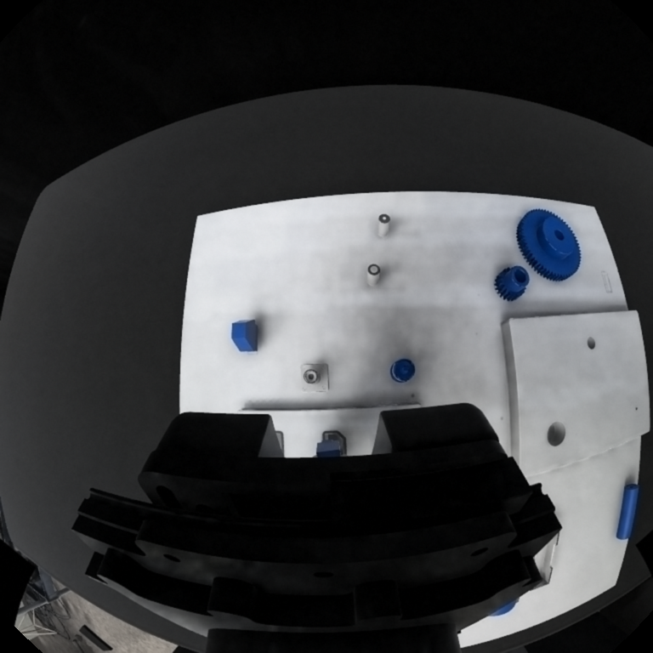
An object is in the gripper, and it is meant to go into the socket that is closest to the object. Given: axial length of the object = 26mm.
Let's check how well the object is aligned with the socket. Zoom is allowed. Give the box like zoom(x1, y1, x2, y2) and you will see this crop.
zoom(290, 400, 390, 500)
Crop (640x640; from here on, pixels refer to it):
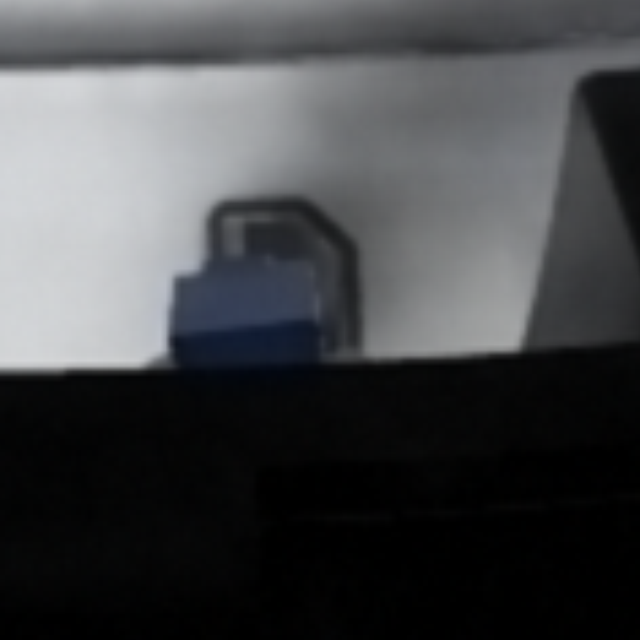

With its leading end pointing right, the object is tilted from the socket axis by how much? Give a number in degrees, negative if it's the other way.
-6

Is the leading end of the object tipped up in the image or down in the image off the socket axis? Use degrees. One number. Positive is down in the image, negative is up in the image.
-10

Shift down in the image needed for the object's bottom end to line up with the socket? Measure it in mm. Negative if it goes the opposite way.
-1.5

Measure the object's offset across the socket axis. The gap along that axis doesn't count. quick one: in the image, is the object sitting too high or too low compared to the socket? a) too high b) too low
b

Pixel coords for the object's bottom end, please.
[257, 336]

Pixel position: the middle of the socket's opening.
[281, 315]

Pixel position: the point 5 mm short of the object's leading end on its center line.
[257, 354]

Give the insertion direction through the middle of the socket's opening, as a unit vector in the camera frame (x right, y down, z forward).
[0.11, 0.23, 0.97]

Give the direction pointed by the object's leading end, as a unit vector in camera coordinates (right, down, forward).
[0.00, 0.07, 1.00]

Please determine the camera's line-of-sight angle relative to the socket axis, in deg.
11

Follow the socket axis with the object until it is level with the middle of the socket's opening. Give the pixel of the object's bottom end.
[259, 331]

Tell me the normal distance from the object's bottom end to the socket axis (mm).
2.6

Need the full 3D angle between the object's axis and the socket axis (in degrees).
11
